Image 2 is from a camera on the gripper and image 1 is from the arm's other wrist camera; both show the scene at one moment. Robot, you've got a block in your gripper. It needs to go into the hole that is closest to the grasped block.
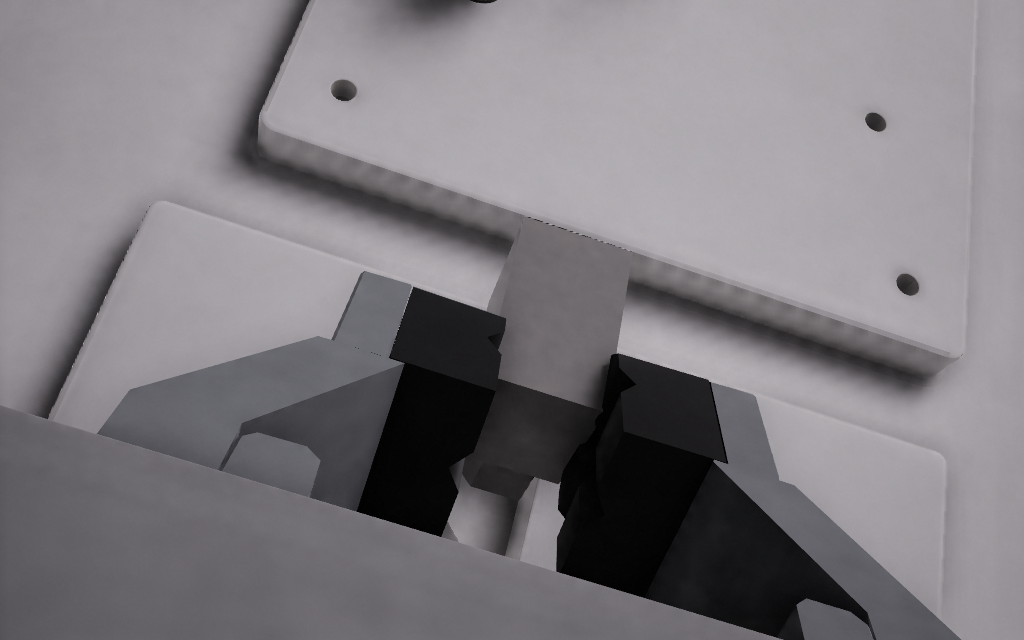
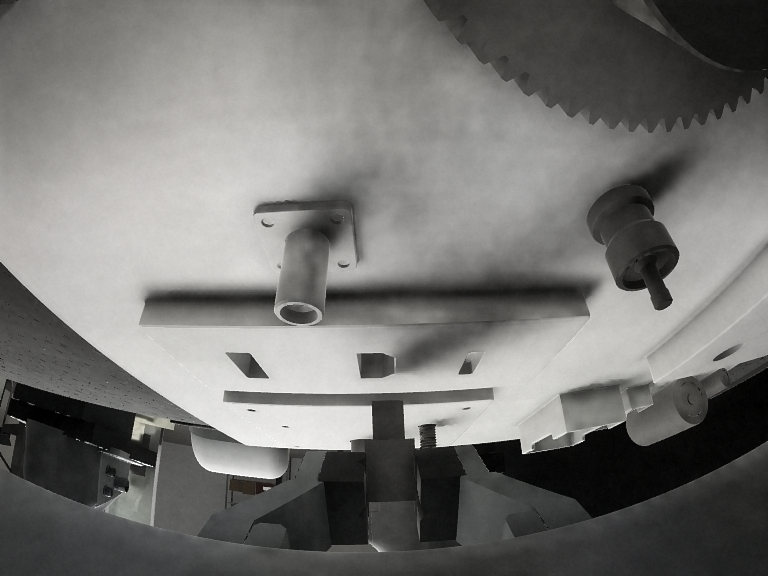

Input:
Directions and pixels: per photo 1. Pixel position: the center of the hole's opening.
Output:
x=497, y=487
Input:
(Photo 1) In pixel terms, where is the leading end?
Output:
x=500, y=431
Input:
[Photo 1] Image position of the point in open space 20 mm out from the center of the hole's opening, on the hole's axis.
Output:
x=536, y=435
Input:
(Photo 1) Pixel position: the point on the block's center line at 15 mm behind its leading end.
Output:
x=534, y=365
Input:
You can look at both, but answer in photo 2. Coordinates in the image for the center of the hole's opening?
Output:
x=376, y=367
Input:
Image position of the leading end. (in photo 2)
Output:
x=387, y=404
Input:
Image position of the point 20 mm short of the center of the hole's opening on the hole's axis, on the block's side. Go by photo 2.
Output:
x=378, y=437
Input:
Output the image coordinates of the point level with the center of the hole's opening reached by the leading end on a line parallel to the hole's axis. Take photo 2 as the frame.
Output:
x=386, y=371
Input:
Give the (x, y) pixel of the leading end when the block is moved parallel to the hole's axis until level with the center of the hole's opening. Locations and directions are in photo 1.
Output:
x=483, y=456
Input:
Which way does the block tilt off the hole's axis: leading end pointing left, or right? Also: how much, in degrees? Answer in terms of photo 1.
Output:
Left, 2°
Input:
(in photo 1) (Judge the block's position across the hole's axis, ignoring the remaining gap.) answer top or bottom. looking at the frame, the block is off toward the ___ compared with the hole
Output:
top
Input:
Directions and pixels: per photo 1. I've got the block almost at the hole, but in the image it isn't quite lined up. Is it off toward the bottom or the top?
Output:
top
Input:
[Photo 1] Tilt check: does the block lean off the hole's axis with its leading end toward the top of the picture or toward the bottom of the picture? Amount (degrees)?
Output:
Down, 9°
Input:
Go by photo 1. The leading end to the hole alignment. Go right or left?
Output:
Right
